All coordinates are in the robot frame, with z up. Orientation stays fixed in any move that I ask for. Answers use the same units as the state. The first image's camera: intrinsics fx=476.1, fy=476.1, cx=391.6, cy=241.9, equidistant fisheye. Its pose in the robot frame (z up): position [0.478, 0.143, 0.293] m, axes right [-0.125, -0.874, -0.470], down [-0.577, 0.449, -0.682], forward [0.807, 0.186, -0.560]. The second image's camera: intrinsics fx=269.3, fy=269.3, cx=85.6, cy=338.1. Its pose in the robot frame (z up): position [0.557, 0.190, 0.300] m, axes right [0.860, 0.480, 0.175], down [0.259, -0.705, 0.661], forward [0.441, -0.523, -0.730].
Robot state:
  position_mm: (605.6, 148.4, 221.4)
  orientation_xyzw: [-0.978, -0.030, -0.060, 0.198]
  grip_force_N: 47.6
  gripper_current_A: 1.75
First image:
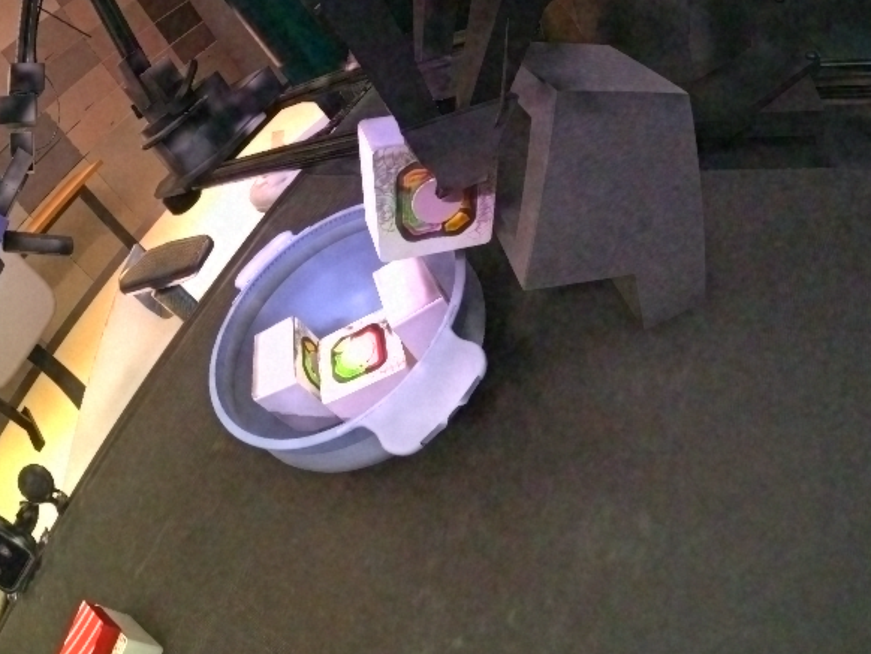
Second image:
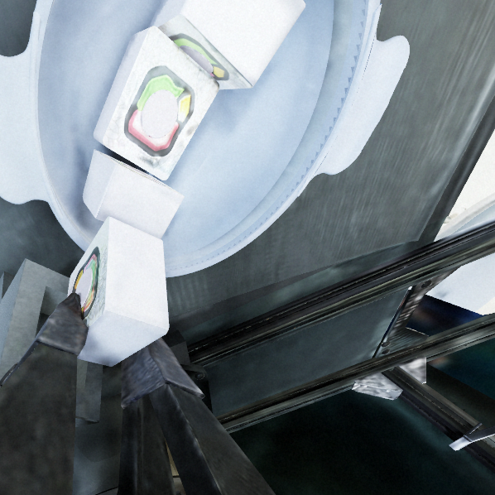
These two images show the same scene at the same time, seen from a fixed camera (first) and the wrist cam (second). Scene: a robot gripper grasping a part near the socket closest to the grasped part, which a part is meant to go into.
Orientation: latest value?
[-0.978, -0.030, -0.060, 0.198]

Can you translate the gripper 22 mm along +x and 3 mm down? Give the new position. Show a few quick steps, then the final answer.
Now at (605.6, 148.4, 221.4)
Move by (22.0, 0.0, -3.0)
x: 605.6 + 22.0 = 627.6
y: 148.4 + 0.0 = 148.4
z: 221.4 - 3.0 = 218.4
Final answer: (627.6, 148.4, 218.4)
